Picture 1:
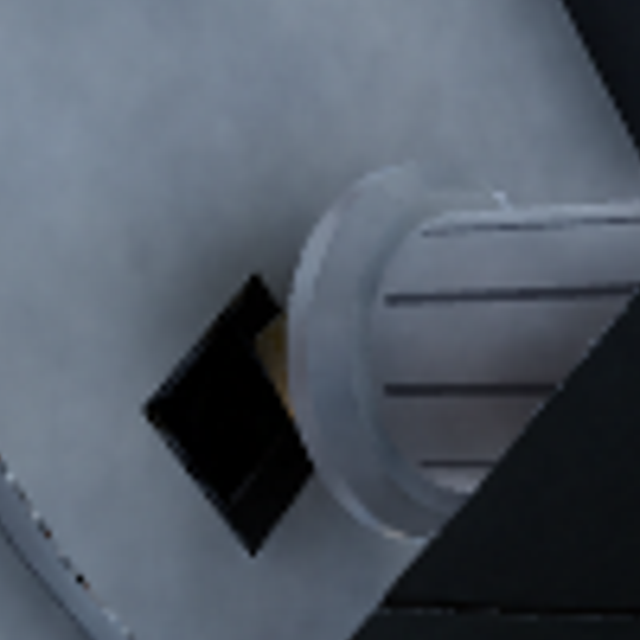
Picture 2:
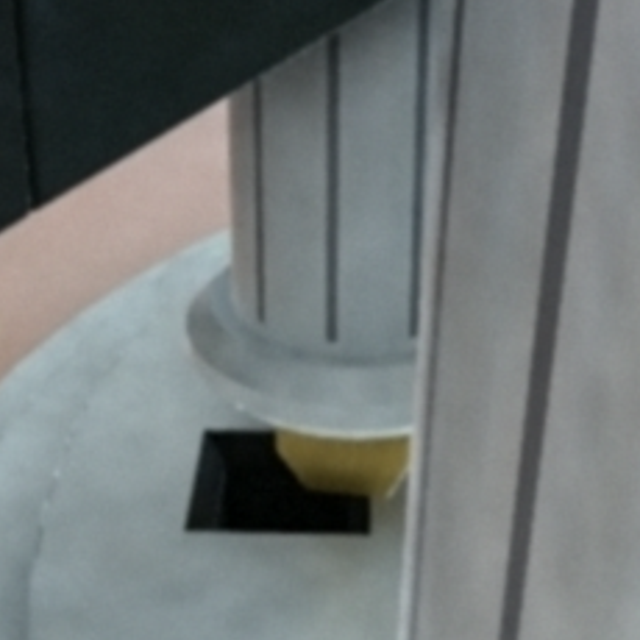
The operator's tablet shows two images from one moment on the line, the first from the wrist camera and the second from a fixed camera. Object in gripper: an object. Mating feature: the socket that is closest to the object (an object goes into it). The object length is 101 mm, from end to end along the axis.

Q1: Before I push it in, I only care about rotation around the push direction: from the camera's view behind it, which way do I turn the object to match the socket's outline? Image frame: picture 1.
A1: Counterclockwise

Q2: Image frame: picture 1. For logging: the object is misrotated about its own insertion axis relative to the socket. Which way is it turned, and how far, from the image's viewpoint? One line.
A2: clockwise 9 degrees

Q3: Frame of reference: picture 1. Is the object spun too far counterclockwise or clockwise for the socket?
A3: Clockwise

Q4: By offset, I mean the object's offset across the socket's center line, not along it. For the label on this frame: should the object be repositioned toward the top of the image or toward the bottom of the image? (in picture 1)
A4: Bottom

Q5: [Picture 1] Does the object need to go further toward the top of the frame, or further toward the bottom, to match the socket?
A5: Further toward the bottom

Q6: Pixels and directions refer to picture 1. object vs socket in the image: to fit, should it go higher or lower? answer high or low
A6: low

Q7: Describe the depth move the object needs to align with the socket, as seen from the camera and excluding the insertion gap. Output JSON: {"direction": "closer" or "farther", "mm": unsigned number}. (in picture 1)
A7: {"direction": "closer", "mm": 4.1}

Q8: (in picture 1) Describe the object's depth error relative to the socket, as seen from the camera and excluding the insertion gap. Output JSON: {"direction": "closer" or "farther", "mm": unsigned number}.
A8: {"direction": "farther", "mm": 4.1}
